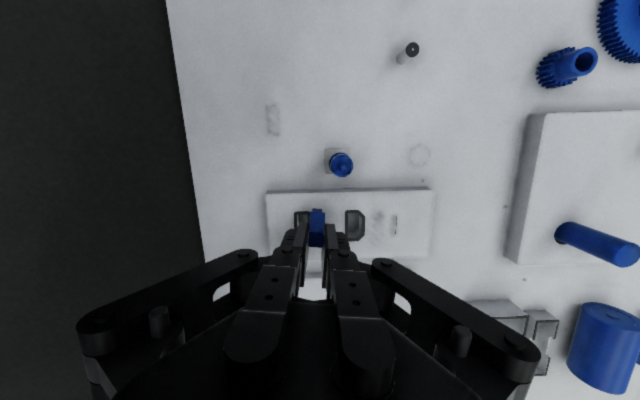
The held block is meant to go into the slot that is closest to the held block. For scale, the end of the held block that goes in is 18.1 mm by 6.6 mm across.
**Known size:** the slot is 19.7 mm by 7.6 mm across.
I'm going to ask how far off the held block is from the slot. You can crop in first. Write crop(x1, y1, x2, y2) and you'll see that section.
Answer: crop(270, 170, 370, 270)
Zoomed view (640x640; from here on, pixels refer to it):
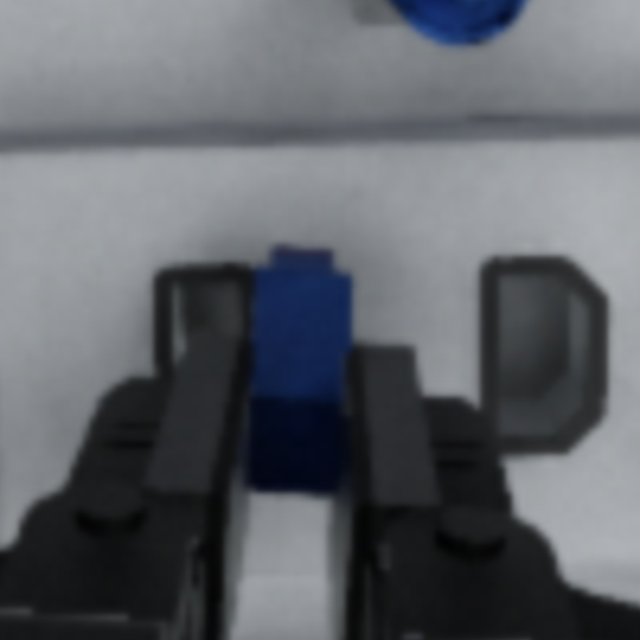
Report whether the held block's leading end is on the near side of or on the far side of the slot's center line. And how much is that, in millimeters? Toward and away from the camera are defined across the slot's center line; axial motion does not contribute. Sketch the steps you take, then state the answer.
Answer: Leading end at (296, 324), slot at (209, 368)
Gap along the axis ≈ 6.2 mm
Pushed straight in, it lands at (296, 306)
Its miss has a component of 66.3 px to the near side
Scale that way ≈ 8.58 px/mm
Offset = 66.3 / 8.58 = 7.7 mm
Answer: near side, 7.7 mm
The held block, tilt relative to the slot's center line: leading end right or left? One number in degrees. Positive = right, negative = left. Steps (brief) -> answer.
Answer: Leading end at (296, 324)
20 mm back along its center line: (295, 411)
If it were straight, that would be at (298, 394)
The difference has a component of 1.8 px left
At about 10.58 px/mm, that's 1.8 / 10.58 = 0.2 mm
Its tail end leans asin(0.2 / 20) = 1° that way, so its leading end points right
Answer: 1
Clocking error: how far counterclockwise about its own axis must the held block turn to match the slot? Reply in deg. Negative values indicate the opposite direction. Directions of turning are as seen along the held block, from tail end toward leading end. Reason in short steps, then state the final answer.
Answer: Across its leading end, its midline runs from (265, 322) to (327, 327)
Matched to the slot, that would run from (265, 325) to (327, 324)
So it's rolled about 6° clockwise
Answer: 6
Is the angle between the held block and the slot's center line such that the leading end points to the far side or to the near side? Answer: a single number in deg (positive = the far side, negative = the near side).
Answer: -5
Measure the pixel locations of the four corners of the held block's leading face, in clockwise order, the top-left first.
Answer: (271, 244), (334, 248), (320, 402), (260, 399)
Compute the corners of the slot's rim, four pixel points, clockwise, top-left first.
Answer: (170, 284), (240, 282), (247, 449), (179, 452)
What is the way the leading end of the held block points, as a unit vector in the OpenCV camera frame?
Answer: [-0.01, -0.33, 0.94]
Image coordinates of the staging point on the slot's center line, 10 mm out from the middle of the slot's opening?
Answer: (205, 402)
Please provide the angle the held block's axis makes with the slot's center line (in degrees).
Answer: 5°
